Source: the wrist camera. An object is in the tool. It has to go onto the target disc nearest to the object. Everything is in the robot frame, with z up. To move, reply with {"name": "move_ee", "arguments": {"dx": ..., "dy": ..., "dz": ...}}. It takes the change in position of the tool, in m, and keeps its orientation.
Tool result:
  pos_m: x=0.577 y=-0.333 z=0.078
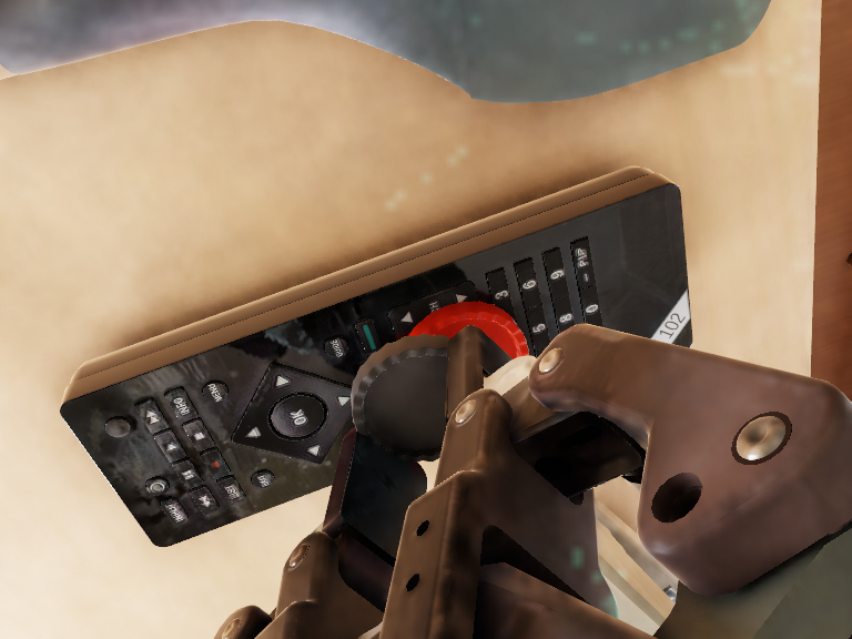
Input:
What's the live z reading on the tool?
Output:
0.078
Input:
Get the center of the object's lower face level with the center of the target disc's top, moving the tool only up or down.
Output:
{"name": "move_ee", "arguments": {"dx": 0.000, "dy": 0.000, "dz": -0.011}}
